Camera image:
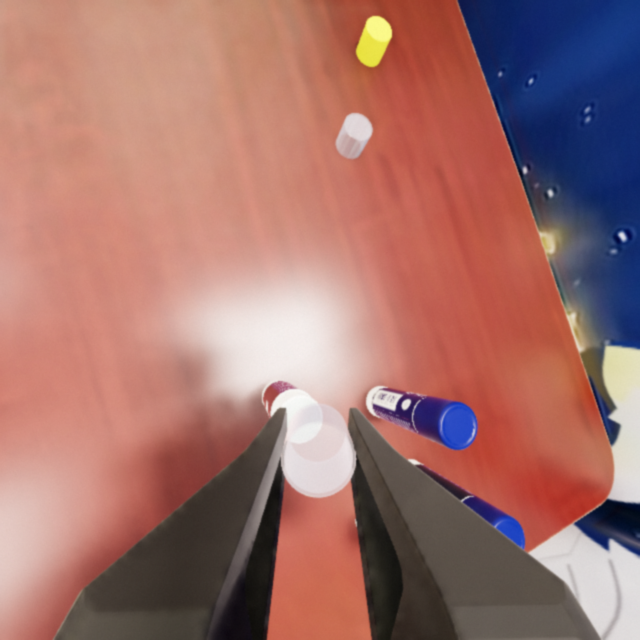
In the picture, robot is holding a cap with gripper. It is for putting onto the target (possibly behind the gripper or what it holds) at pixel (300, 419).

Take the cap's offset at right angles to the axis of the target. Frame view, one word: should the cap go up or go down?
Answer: up
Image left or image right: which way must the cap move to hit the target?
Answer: Image left
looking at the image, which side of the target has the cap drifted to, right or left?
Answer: right
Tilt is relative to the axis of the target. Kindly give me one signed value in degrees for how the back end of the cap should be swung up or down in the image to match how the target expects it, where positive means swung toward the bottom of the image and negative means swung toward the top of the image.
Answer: -6°
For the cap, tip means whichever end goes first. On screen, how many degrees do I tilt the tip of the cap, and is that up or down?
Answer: 6°, down
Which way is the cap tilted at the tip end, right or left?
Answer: Right
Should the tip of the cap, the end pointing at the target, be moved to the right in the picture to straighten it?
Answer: No
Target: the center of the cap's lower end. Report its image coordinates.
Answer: [317, 433]
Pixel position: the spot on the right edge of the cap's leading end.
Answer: [347, 434]
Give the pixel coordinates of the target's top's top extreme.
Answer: [300, 395]
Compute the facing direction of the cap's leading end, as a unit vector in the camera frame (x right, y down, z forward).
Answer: [-0.03, 0.02, 1.00]
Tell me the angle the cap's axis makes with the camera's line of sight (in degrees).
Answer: 20
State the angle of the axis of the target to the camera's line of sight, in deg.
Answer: 16
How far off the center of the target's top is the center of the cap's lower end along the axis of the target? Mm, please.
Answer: 20 mm
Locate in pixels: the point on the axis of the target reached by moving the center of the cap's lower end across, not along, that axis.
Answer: [310, 429]
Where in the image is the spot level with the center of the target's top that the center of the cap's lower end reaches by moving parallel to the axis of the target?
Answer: [306, 423]
